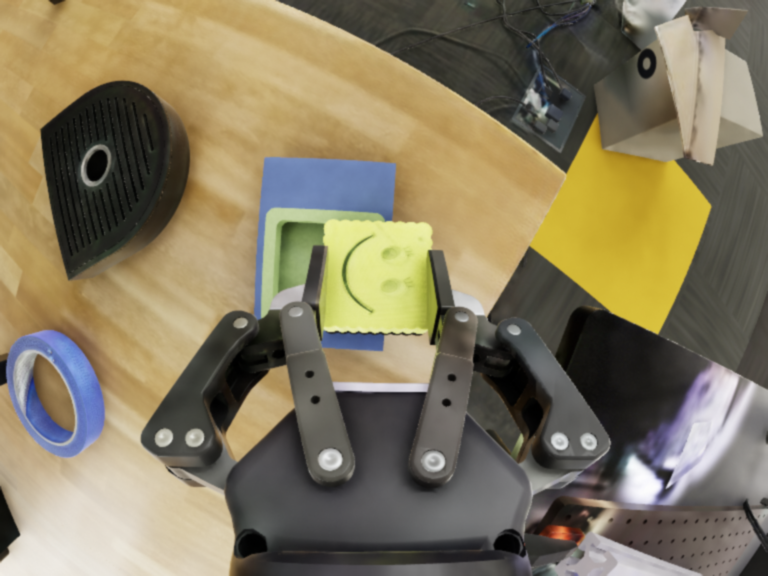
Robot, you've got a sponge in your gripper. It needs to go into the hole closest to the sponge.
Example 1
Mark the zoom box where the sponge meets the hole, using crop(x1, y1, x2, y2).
crop(210, 10, 580, 380)
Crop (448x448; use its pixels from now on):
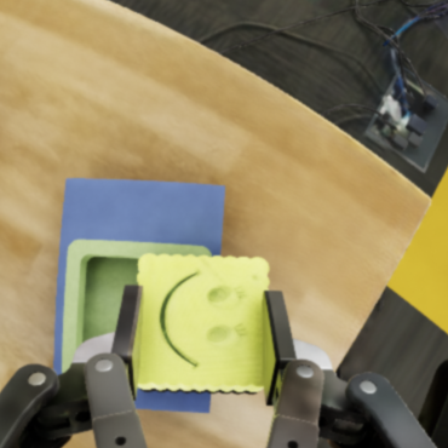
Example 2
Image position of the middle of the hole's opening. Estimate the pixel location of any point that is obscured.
(134, 315)
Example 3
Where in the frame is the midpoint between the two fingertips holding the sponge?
(202, 305)
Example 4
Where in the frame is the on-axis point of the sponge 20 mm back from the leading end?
(202, 318)
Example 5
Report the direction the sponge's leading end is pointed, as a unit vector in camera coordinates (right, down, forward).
[-0.05, 0.25, 0.97]
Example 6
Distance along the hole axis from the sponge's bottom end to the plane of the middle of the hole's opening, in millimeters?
Unclear when looking along the axis: probably 0 to 15 mm. A side view would settle it.
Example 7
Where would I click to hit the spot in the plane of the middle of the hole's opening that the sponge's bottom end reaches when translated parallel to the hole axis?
(199, 330)
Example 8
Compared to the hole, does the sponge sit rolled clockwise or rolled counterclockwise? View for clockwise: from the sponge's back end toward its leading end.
Counterclockwise
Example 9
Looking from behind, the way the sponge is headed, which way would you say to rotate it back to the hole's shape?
Clockwise.
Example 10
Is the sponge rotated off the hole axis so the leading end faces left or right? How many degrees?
0°
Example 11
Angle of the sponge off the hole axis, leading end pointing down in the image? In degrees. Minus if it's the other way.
20
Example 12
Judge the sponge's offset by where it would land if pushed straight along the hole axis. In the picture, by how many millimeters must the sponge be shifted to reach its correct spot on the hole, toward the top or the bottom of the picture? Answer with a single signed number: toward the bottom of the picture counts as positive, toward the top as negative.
-7 mm
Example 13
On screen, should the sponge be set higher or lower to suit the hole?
higher
